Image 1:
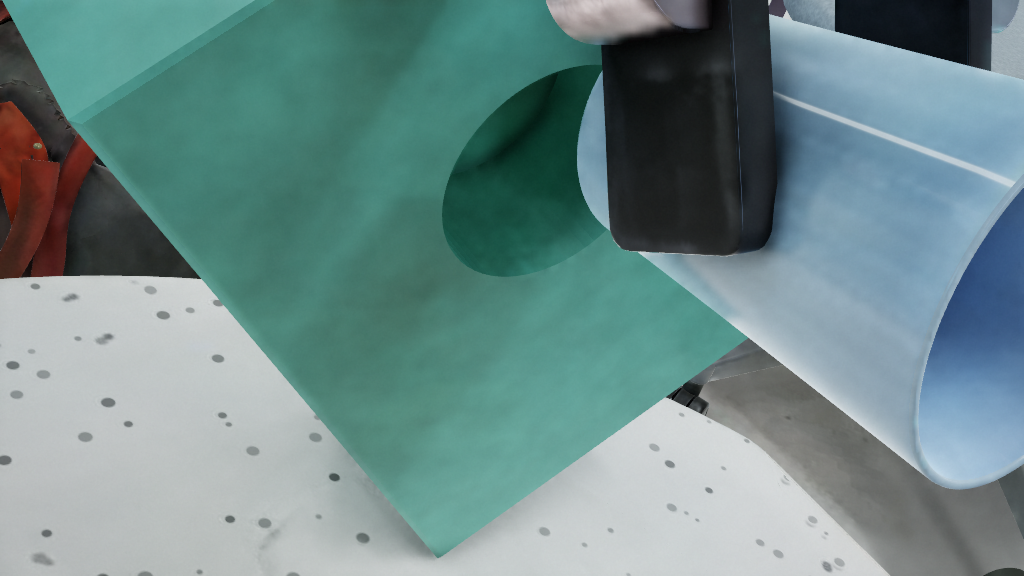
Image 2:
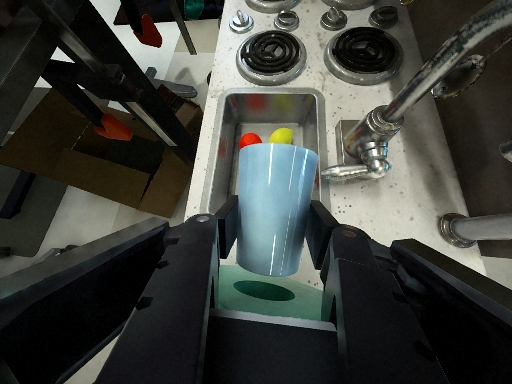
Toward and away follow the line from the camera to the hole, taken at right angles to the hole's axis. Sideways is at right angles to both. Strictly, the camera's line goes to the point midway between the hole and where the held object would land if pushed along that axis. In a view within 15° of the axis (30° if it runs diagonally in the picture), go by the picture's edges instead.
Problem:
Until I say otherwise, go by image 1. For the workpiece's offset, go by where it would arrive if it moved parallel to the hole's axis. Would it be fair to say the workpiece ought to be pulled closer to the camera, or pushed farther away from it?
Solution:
pushed
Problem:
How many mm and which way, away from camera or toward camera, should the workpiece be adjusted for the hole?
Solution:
12.8 mm away from the camera.
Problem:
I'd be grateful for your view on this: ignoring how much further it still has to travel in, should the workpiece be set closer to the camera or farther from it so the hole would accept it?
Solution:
farther
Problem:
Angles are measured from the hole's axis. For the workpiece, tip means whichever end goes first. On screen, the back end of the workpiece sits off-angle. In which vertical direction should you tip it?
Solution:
Down
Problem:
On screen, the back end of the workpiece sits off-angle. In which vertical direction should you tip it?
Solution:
Down
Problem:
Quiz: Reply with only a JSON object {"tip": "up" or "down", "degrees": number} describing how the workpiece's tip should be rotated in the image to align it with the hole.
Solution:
{"tip": "up", "degrees": 11}
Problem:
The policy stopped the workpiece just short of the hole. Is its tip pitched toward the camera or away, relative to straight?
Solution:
Its tip is pitched away from the camera.
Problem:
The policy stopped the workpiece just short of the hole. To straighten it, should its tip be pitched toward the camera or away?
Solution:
Its tip should be pitched toward the camera.
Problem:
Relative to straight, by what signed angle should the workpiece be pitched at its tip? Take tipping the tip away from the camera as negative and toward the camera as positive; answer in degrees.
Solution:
+6°
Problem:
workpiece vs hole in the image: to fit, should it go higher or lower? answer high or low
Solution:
low
